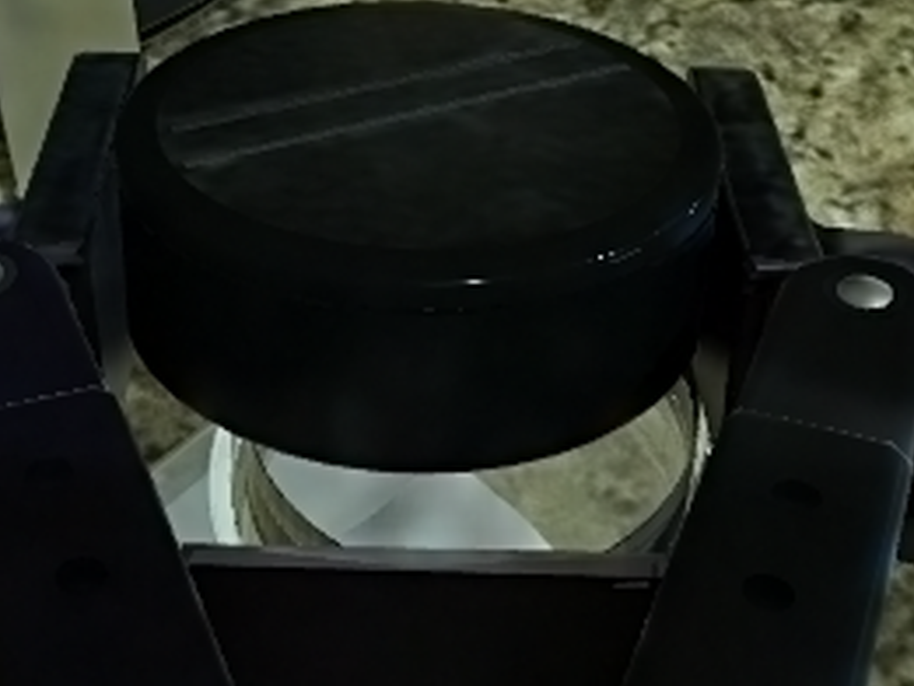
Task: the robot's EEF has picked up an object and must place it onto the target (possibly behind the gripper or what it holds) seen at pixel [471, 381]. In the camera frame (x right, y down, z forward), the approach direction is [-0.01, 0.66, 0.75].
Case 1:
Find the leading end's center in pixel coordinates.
[413, 295]
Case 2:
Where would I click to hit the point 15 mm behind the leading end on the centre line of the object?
[417, 157]
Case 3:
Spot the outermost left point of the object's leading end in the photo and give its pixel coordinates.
[129, 283]
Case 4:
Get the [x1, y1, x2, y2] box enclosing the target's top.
[230, 204, 713, 595]
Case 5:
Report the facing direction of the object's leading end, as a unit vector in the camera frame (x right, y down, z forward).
[-0.02, 0.85, 0.52]
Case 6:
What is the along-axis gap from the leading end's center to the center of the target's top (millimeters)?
12.4 mm
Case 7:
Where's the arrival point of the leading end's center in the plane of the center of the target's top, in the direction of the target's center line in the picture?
[411, 373]
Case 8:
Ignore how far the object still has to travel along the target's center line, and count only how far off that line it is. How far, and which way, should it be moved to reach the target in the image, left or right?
6.1 mm right
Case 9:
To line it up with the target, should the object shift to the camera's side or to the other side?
the camera's side
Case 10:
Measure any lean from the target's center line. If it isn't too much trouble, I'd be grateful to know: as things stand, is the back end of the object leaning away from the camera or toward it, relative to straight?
Away
